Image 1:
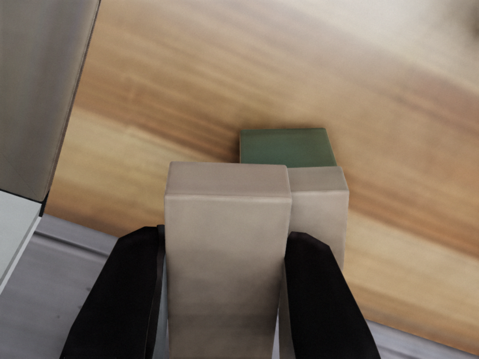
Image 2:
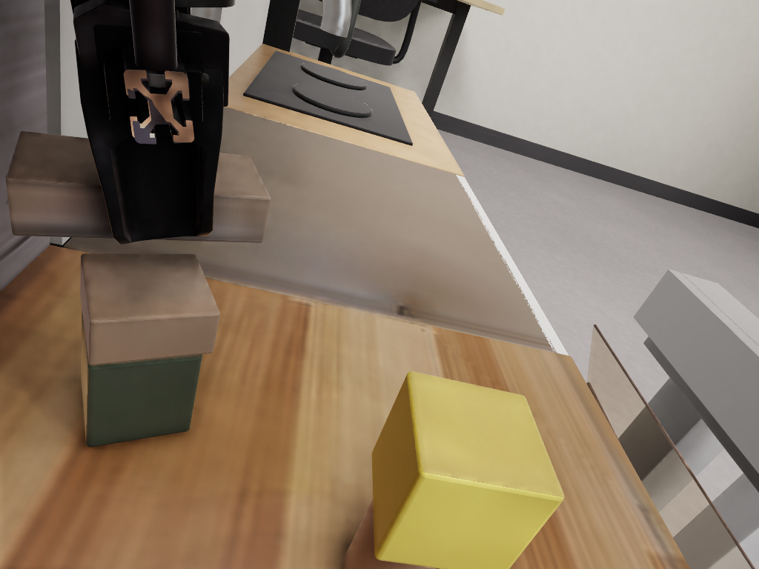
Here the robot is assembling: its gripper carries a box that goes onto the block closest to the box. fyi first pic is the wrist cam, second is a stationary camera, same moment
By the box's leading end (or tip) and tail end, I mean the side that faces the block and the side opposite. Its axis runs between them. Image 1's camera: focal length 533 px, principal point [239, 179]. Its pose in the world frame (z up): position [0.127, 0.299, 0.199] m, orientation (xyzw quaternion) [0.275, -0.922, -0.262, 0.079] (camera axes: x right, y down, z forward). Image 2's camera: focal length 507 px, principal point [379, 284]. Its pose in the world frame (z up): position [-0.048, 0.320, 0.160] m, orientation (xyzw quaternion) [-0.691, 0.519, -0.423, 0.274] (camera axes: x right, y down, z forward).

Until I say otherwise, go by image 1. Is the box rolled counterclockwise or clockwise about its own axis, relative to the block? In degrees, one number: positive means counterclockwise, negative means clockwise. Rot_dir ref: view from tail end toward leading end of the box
-5
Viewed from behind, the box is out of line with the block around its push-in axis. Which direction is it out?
Clockwise
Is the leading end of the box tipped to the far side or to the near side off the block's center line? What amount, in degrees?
Near side, 2 degrees
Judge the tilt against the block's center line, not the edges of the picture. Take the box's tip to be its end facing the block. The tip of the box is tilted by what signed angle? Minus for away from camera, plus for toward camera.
+2°
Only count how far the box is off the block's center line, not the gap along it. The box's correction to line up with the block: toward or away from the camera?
Away
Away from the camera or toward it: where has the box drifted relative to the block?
Toward it
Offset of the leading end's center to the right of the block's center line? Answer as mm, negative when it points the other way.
-20.4
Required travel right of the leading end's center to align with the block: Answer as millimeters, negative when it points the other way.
20.4
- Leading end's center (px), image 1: [224, 253]
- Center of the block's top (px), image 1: [296, 235]
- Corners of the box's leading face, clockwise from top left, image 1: [169, 159], [287, 163], [267, 328], [174, 326]
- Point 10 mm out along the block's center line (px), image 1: [299, 258]
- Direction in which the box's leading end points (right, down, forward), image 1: [-0.02, -0.56, 0.83]
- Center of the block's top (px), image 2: [150, 282]
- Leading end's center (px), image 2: [147, 214]
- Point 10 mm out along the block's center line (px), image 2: [153, 249]
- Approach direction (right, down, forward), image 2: [-0.30, 0.82, 0.49]
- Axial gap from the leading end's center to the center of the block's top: 9.1 mm
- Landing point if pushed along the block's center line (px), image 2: [145, 241]
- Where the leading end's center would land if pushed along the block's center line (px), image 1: [225, 233]
